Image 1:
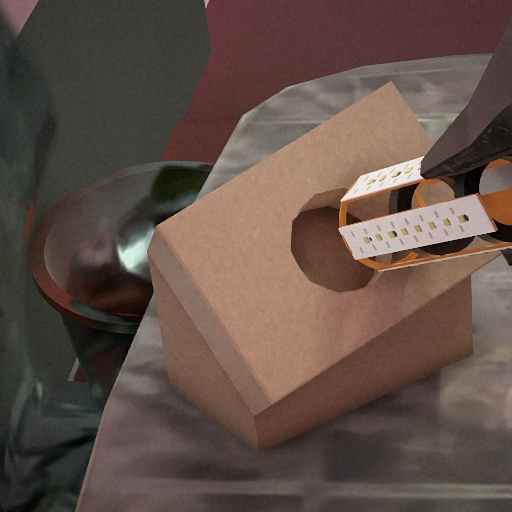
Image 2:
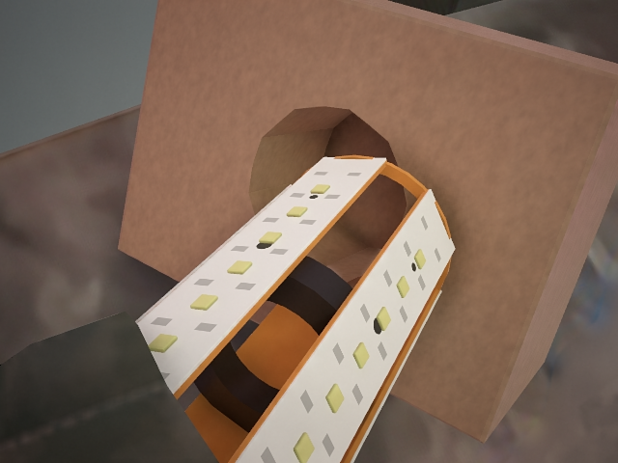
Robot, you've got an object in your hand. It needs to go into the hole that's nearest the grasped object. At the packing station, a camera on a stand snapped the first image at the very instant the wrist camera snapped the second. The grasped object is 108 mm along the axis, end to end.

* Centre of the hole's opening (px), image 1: (342, 240)
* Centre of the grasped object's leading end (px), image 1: (383, 221)
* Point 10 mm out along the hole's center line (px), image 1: (346, 235)
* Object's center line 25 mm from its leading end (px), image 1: (412, 214)
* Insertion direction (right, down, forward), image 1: [-0.13, 0.17, 0.98]
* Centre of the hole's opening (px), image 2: (322, 195)
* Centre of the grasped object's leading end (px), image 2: (363, 239)
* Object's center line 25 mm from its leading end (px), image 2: (319, 295)
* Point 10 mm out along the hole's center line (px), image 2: (300, 202)
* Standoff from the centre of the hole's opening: 0.78 cm
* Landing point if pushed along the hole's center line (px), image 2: (379, 232)
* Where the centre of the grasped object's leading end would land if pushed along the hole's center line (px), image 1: (379, 225)
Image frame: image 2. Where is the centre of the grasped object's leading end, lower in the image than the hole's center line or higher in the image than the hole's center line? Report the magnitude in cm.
1.24 cm lower
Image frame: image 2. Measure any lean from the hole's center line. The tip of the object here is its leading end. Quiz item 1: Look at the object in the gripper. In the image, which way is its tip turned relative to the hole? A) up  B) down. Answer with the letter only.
A
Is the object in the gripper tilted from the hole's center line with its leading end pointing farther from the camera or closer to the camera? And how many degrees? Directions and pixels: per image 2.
0.6° farther
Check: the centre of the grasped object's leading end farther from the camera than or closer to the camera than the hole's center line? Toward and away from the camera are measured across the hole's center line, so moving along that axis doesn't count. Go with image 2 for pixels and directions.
Closer
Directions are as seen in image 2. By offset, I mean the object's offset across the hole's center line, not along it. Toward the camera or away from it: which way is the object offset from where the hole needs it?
Toward
